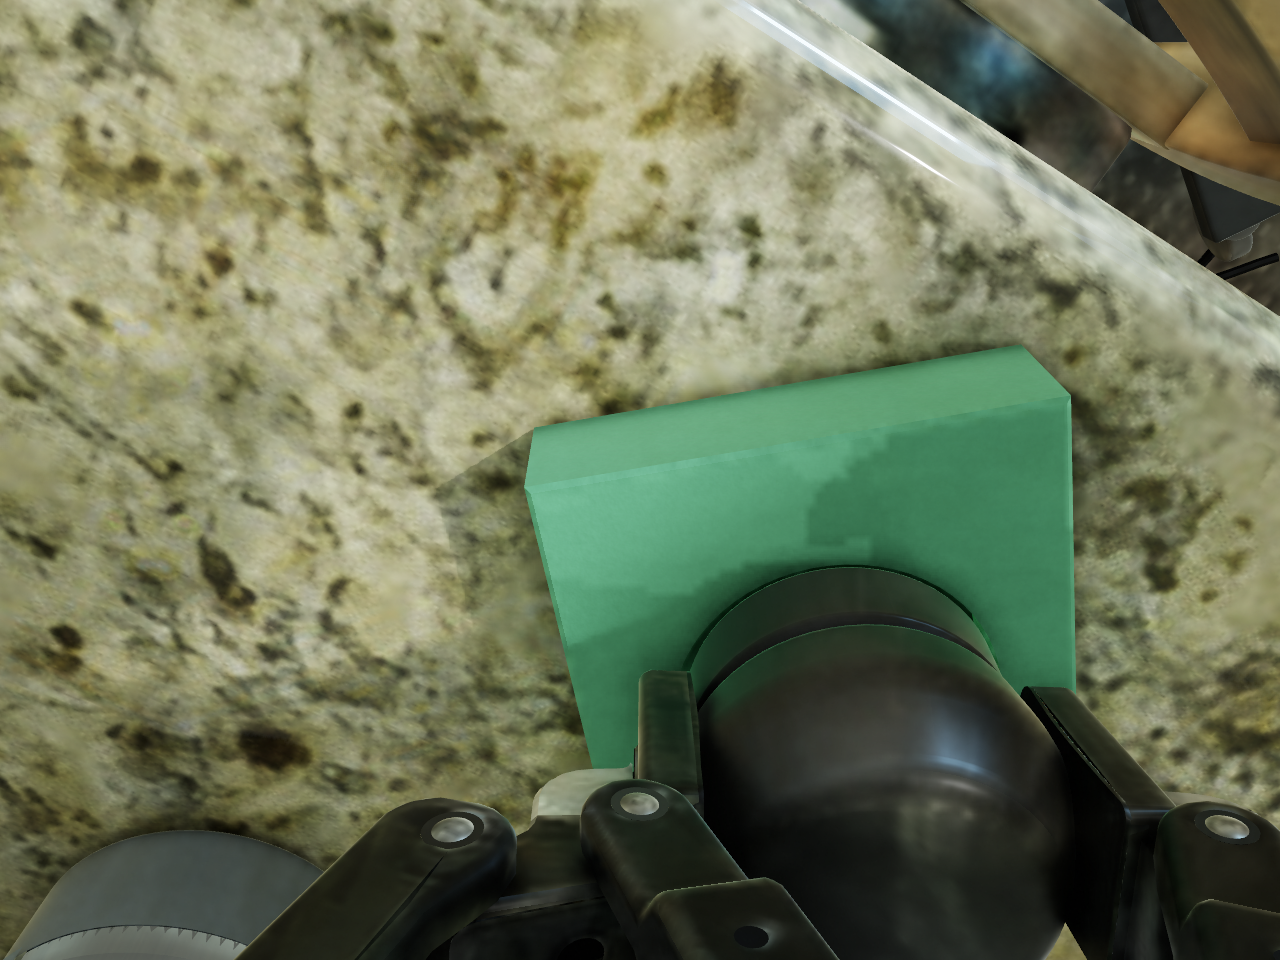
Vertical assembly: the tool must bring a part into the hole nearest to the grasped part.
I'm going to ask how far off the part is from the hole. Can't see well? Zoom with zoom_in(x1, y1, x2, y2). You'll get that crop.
zoom_in(490, 250, 1200, 960)
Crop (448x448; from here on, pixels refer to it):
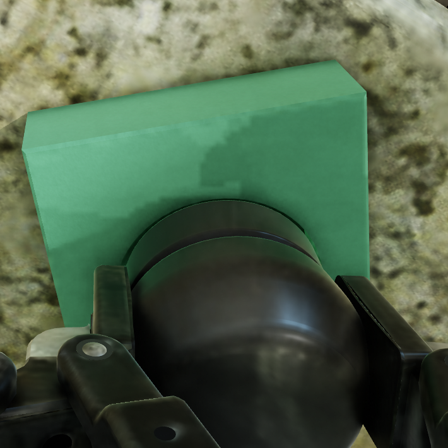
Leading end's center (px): (220, 284)
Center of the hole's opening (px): (219, 289)
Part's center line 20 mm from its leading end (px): (233, 340)
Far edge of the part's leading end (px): (241, 358)
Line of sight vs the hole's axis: 38 degrees
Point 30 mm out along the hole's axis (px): (242, 372)
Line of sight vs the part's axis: 37 degrees
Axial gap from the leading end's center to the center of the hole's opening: 9.1 mm
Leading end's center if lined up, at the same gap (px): (225, 312)
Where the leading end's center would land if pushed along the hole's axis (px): (214, 262)
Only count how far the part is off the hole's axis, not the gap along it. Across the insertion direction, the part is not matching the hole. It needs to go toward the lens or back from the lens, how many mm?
Back from the lens, 8.5 mm.
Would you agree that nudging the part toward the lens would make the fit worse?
Yes
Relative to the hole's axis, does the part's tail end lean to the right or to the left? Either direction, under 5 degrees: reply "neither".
neither
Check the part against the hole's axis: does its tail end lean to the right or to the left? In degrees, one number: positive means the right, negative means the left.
-2
